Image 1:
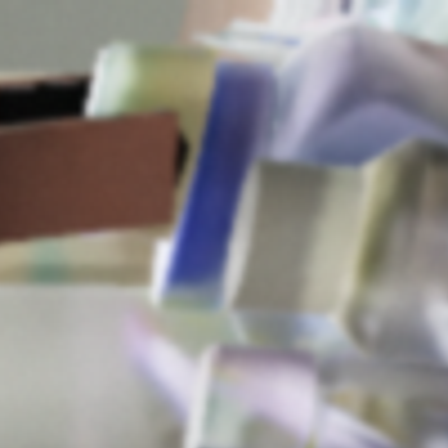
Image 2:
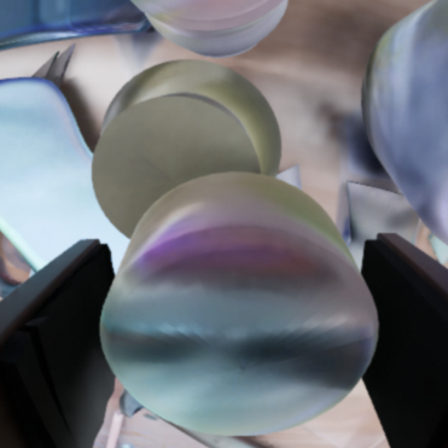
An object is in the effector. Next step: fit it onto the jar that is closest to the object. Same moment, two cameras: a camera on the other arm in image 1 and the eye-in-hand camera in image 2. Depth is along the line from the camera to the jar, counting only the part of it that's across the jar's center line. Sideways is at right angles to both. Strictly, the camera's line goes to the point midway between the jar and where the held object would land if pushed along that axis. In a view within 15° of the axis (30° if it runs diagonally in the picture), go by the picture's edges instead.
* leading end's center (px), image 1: (191, 144)
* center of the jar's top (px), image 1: (240, 233)
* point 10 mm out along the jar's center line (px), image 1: (193, 231)
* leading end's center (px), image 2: (237, 285)
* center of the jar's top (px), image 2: (174, 180)
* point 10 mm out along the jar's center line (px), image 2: (166, 195)
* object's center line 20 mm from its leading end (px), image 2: (239, 357)
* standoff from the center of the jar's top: 13.5 mm
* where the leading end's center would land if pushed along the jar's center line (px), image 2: (236, 253)
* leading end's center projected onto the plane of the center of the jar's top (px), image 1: (254, 147)
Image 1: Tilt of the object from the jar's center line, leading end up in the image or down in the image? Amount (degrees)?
down, 2°
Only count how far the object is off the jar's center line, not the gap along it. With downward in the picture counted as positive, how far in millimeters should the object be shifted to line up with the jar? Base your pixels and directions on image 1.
+21.3 mm
